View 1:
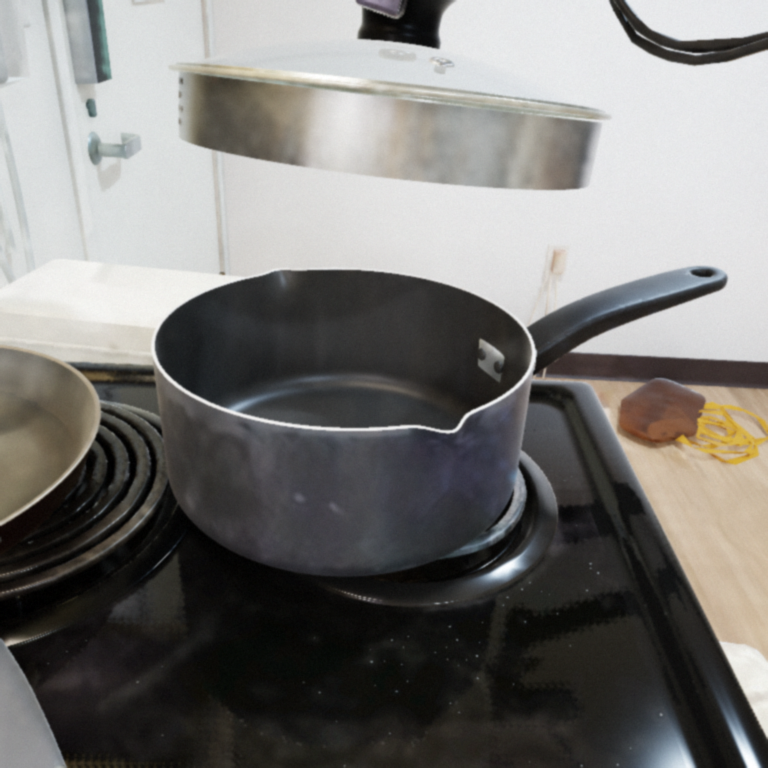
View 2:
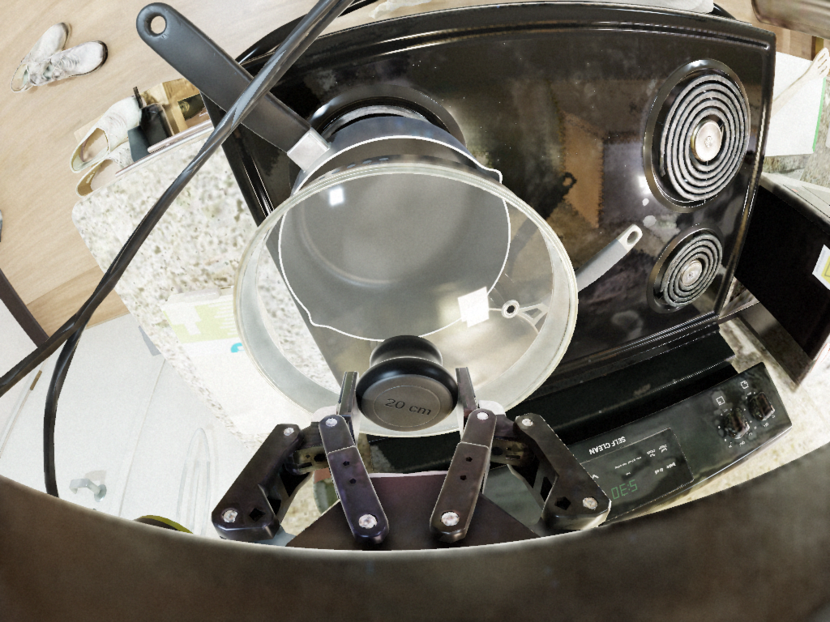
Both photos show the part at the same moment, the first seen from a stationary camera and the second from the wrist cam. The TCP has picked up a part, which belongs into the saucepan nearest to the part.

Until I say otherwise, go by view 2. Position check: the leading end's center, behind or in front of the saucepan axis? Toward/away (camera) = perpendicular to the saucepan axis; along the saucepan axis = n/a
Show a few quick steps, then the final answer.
View 2: leading end at (404, 306), saucepan at (398, 253)
View 1: leading end at (386, 157), saucepan at (345, 332)
Let g be the gap along the axis, d the offset away from view 2's camera, and s the offset to the right in view 2
s ≈ -4.1 mm
In view 2 it looks 33.9 mm out along the axis: 0.53 g + 0.85 d + 0.01 s = 33.9
In view 1 it looks 86.4 mm out along the axis: 0.91 g + 0.03 d - 0.42 s = 86.4
Solving: g = 93.7 mm, d = -18.5 mm
Answer: In front
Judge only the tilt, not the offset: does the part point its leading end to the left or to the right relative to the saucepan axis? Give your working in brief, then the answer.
Leading end at (404, 306)
50 mm back along its center line: (406, 361)
If it were straight, that would be at (417, 363)
The difference has a component of 10.8 px to the left
At about 1.84 px/mm, that's 10.8 / 1.84 = 5.9 mm
Its rear end leans asin(5.9 / 50) = 7° that way, so its leading end points to the right
Answer: Right
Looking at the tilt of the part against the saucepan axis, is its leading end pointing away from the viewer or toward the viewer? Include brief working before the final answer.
If it were straight, the part would be seen about 40° from end-on
It's seen about 36° from end-on
Its rear end leans 40 - 36 = 4° toward the viewer, so its leading end points away from the viewer
Answer: Away
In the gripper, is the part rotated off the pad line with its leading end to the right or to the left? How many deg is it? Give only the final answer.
0 degrees
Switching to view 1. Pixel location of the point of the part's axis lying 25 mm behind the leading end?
(392, 103)
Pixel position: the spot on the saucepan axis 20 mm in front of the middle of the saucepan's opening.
(345, 298)
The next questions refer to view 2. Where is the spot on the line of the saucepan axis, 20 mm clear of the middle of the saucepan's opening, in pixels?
(401, 266)
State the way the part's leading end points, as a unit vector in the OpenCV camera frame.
[-0.03, -0.60, 0.80]
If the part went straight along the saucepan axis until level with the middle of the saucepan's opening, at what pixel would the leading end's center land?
(389, 236)
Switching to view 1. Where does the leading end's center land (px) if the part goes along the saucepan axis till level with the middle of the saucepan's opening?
(378, 331)
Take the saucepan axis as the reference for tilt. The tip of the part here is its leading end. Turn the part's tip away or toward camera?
away
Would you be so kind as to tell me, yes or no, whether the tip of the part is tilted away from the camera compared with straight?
No
